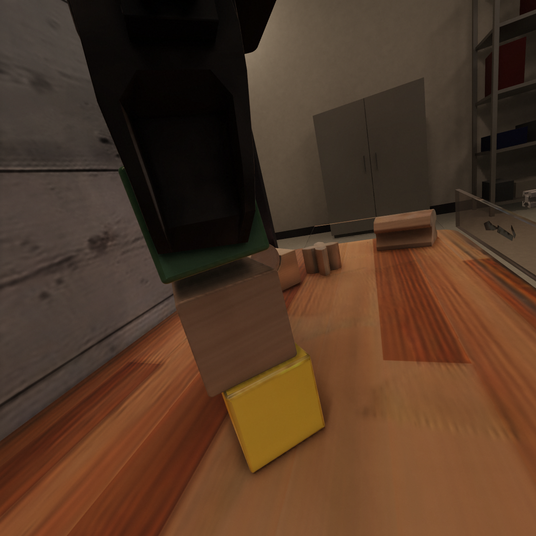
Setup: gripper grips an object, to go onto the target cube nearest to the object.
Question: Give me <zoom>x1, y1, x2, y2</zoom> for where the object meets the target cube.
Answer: <zoom>100, 190, 290, 380</zoom>
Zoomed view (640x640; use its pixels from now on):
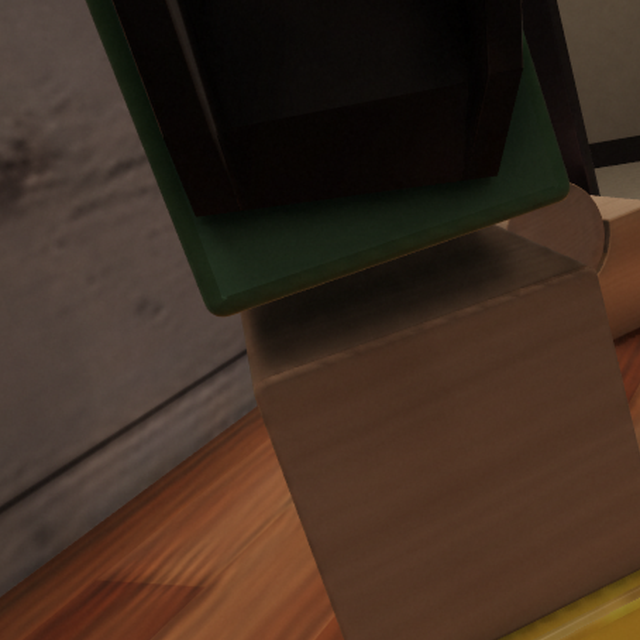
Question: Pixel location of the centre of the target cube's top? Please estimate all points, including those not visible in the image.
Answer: (396, 282)
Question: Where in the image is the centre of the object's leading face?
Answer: (383, 246)
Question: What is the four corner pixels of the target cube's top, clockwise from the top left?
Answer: (235, 297), (489, 216), (597, 262), (248, 385)
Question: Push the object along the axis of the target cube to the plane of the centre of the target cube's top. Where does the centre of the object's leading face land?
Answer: (396, 287)
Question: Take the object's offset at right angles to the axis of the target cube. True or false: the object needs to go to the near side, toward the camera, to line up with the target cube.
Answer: False
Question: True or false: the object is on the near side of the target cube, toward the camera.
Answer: True
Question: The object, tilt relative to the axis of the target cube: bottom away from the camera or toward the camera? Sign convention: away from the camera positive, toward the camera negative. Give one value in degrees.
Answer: -7
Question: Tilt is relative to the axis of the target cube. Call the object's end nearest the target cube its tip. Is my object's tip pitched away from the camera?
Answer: No.
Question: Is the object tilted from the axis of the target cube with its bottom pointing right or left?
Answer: Right
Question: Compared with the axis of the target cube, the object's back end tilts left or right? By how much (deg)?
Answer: Left, 2°
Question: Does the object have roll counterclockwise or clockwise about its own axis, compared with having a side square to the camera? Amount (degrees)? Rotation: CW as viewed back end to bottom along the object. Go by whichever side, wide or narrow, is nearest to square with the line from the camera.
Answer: Counterclockwise, 5°
